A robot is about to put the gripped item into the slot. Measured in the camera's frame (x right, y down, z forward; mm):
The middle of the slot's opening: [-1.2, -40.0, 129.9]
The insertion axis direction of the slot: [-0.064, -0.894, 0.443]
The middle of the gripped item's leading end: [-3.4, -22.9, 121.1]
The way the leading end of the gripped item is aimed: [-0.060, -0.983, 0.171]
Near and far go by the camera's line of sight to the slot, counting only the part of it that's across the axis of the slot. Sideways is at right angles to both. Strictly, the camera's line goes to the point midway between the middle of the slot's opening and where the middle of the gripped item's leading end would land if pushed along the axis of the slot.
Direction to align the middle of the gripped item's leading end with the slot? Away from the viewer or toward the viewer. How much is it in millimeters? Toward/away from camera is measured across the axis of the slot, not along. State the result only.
0.4 mm away
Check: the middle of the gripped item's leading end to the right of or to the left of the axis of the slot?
left
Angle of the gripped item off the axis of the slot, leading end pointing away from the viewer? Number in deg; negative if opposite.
-16
